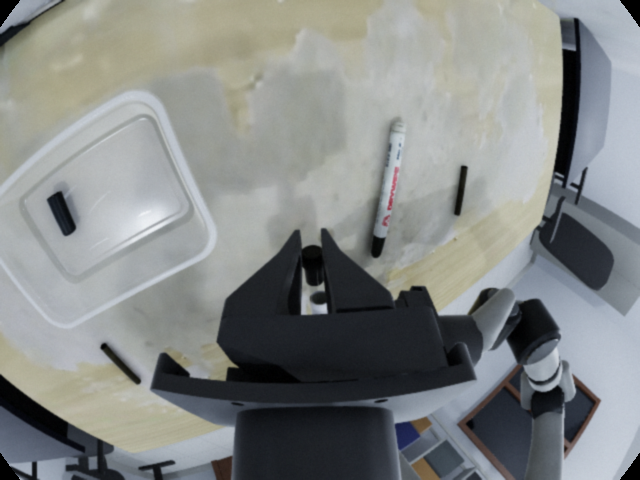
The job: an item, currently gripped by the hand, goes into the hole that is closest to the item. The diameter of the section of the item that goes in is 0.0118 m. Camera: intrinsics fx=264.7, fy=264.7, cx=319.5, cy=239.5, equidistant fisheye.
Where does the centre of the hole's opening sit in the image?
(319, 297)
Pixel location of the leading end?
(314, 280)
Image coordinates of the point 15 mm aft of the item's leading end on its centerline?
(313, 262)
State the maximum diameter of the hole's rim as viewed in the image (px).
18
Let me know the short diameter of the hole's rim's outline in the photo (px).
12
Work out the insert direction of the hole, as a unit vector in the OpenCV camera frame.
[0.07, 0.84, 0.54]
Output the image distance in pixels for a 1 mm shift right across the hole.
1.5
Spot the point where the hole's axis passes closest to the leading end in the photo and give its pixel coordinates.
(318, 279)
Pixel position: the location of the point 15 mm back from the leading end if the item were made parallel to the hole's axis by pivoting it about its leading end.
(312, 261)
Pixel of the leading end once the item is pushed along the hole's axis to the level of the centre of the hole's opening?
(316, 298)
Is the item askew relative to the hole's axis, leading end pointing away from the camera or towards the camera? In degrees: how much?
3 degrees away
